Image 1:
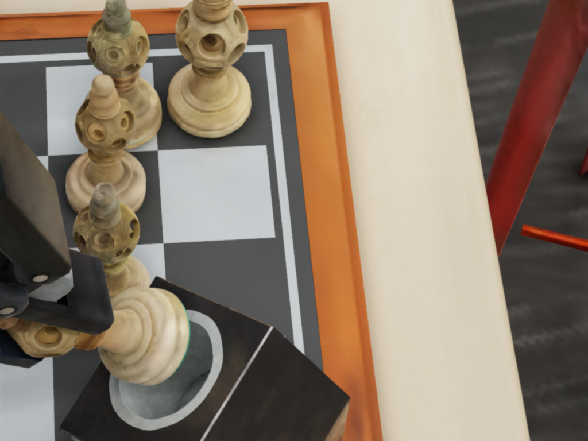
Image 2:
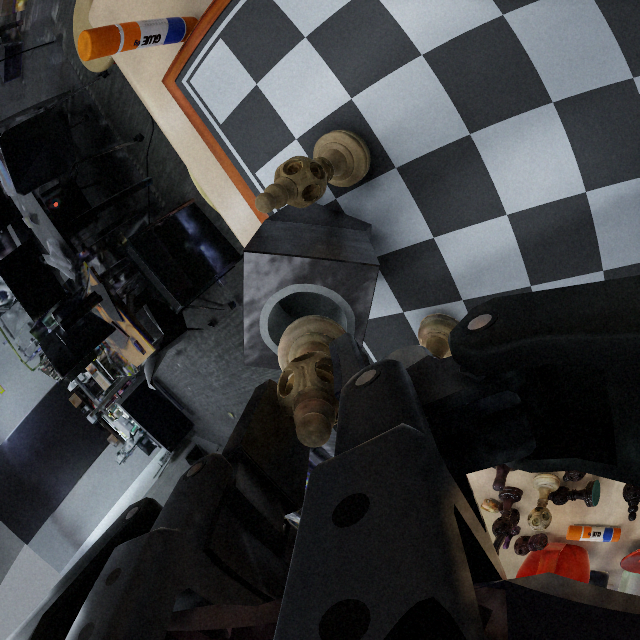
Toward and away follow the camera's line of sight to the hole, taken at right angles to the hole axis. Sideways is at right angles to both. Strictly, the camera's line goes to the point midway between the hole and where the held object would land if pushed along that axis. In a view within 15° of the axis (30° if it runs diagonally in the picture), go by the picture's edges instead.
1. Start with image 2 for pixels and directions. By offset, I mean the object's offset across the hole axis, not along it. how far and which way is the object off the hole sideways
4 mm right

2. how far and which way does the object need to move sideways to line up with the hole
4 mm left

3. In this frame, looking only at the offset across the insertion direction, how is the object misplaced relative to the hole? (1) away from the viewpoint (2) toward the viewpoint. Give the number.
1

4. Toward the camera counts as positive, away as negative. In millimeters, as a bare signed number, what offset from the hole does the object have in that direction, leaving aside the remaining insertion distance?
-6

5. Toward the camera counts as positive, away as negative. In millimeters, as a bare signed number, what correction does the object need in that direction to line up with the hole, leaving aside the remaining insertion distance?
6

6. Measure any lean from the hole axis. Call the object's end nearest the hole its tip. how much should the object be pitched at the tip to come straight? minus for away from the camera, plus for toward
+20°
